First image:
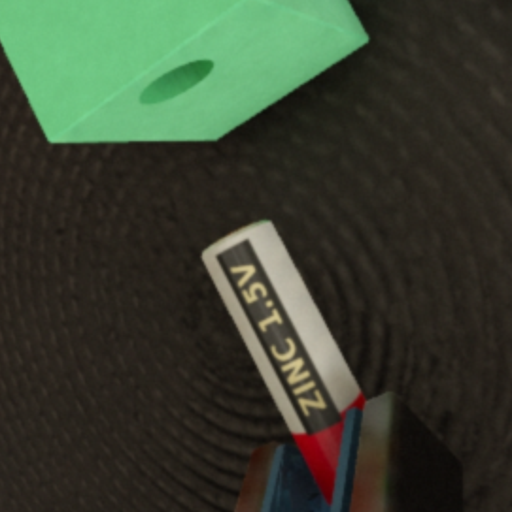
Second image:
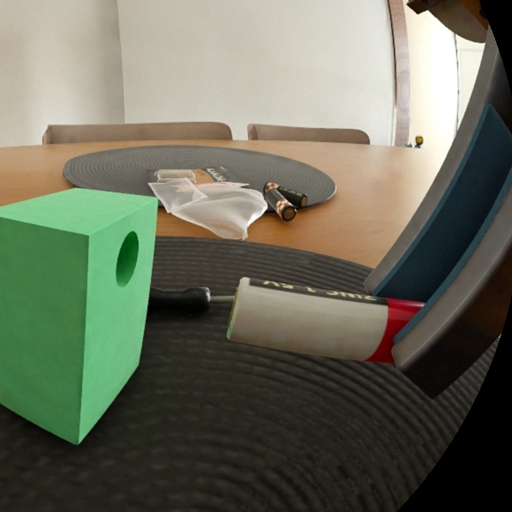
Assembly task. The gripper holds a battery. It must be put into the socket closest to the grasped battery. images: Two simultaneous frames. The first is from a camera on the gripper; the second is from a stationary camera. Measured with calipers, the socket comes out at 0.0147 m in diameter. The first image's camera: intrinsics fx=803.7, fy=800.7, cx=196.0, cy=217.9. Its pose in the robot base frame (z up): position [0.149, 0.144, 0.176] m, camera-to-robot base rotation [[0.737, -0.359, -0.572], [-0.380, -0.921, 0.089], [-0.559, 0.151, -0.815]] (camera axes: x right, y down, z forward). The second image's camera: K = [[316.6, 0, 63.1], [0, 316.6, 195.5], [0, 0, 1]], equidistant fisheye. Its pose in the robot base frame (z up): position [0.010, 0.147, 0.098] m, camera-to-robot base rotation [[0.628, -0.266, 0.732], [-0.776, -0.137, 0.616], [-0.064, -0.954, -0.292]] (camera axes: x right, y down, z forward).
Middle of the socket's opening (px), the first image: (176, 82)
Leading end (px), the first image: (233, 234)
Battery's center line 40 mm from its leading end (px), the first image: (339, 438)
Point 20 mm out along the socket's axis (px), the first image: (227, 181)
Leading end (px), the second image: (232, 307)
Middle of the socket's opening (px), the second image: (128, 259)
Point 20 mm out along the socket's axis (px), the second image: (205, 274)
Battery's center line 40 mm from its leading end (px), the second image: (388, 331)
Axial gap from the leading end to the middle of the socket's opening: 2.81 cm
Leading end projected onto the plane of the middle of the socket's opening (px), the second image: (118, 282)
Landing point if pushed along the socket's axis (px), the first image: (164, 99)
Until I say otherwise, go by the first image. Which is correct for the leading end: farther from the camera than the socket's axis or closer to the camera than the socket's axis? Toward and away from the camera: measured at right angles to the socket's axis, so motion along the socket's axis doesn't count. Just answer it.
Farther
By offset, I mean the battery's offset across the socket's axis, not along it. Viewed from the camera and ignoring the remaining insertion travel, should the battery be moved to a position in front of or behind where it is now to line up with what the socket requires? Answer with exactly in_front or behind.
in_front
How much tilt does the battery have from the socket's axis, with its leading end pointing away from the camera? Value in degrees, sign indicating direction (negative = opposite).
0
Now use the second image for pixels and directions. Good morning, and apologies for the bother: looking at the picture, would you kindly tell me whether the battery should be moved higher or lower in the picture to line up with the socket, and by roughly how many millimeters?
Higher, by 6.2 mm
